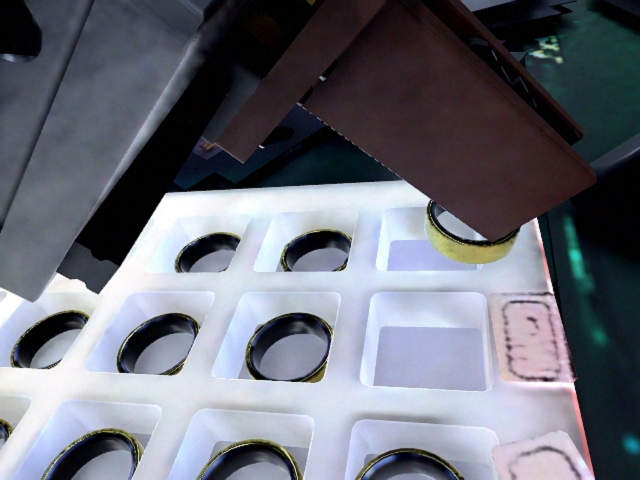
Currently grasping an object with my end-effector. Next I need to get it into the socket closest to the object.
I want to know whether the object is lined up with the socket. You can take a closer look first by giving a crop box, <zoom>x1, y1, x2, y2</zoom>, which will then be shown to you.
<zoom>310, 140, 640, 470</zoom>
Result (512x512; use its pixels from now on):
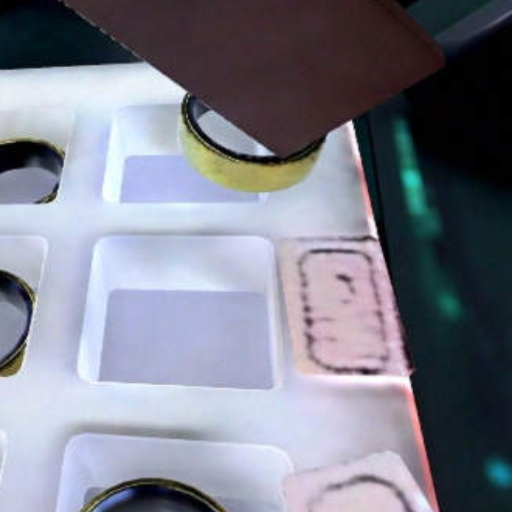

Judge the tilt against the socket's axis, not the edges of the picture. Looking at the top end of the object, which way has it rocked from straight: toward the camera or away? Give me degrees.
Toward the camera, 5°

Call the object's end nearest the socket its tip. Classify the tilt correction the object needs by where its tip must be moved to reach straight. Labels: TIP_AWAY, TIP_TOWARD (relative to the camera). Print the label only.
TIP_TOWARD

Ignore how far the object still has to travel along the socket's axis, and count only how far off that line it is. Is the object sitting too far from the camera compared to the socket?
No

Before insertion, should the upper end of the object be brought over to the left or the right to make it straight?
left

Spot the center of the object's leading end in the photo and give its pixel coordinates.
(246, 143)

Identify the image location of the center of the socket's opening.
(184, 149)

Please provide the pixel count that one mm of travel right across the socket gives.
5.6

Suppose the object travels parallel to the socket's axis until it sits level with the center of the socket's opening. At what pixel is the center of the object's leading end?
(246, 164)

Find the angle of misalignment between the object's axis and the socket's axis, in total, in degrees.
10 degrees
